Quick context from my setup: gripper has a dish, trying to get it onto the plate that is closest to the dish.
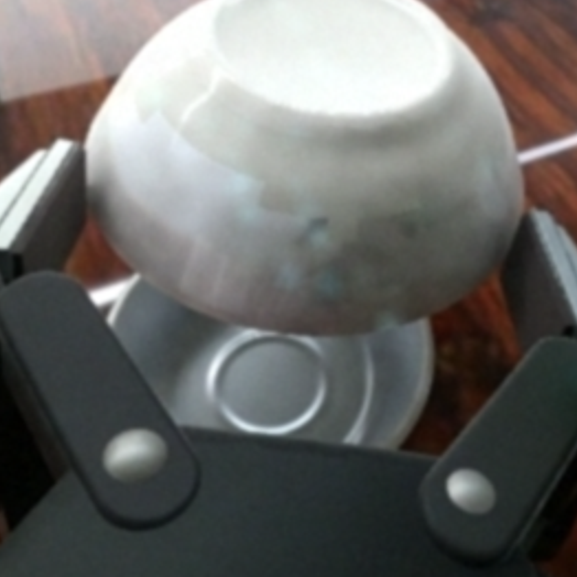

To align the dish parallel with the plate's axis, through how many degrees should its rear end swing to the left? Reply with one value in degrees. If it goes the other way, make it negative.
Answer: 5
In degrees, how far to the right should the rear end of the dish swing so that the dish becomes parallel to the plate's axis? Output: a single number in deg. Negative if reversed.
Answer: -5
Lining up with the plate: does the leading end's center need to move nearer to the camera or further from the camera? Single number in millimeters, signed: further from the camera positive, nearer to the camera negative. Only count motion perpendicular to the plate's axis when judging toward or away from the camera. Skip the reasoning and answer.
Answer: -31
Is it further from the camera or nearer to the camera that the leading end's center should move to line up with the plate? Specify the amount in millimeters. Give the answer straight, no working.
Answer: nearer, 31 mm
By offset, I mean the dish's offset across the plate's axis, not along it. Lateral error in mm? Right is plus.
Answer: 10 mm
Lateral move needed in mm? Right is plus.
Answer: -10 mm
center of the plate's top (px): x=269, y=337
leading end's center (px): x=313, y=153
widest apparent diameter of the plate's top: 338 px
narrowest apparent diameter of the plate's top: 291 px
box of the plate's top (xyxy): [98, 213, 435, 507]
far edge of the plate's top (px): x=271, y=212
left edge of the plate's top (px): x=96, y=340
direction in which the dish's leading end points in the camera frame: [-0.15, 0.69, 0.70]
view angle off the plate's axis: 33 deg
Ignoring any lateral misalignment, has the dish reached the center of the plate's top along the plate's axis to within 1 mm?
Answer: no
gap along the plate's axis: 29 mm
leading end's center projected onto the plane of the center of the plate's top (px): x=311, y=235
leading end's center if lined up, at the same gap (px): x=265, y=258
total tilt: 5 deg
